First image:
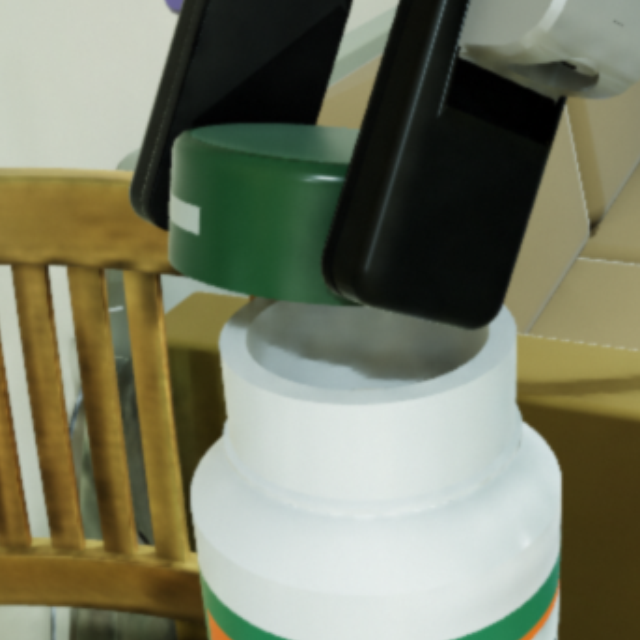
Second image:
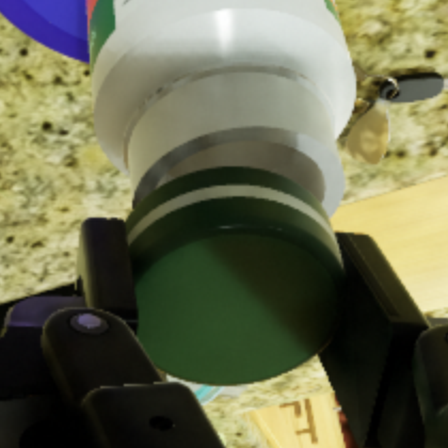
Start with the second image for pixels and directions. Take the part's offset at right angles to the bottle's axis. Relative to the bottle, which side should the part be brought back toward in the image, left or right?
Right
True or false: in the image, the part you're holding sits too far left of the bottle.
True
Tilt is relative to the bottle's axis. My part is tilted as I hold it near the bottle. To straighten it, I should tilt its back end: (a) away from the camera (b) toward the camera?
a
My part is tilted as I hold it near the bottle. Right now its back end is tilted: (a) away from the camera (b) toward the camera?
b
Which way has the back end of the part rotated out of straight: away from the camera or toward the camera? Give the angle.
Toward the camera, 13°
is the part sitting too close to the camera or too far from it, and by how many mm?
too far from the camera, 2.9 mm
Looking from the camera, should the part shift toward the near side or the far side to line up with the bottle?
Near side
